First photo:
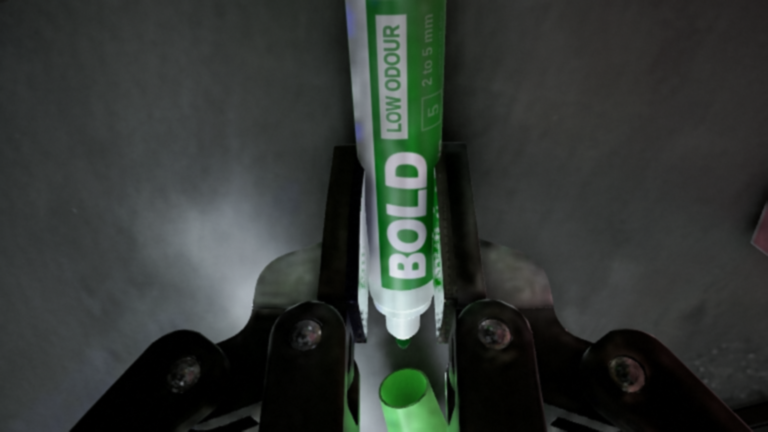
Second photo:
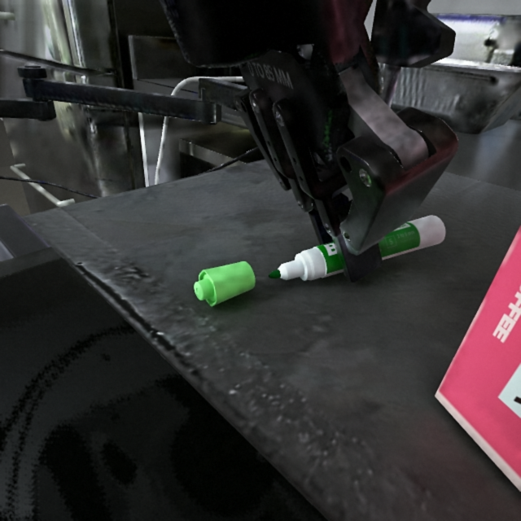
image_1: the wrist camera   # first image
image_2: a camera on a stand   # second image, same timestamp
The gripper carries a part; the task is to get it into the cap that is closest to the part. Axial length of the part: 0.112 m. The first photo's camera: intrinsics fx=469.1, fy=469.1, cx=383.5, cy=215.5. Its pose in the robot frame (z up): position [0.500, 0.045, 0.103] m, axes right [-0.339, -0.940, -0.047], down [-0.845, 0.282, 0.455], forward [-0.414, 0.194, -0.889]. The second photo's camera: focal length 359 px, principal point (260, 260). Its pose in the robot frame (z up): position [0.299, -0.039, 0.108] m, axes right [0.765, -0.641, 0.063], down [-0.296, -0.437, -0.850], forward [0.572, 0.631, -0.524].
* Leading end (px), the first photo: (403, 346)
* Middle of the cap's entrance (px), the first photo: (403, 387)
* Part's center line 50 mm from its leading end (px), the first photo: (400, 198)
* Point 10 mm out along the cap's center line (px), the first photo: (395, 362)
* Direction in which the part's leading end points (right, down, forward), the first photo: [0.04, 0.83, 0.56]
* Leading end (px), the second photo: (269, 276)
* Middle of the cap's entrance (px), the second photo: (247, 275)
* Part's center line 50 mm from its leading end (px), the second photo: (348, 253)
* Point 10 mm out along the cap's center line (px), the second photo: (262, 270)
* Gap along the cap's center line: 12.3 mm
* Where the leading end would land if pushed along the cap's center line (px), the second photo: (249, 282)
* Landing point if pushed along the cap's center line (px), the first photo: (413, 377)
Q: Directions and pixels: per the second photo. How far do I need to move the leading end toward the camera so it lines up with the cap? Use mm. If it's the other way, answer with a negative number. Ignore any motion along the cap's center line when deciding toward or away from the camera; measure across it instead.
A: -0.2
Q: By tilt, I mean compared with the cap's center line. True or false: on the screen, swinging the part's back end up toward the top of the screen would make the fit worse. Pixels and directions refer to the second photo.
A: False
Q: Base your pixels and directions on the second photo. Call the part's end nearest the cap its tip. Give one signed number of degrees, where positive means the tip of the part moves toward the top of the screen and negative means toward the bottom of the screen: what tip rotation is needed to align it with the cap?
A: -3
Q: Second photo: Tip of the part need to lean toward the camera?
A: Yes
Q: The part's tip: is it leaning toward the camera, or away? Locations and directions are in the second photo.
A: away
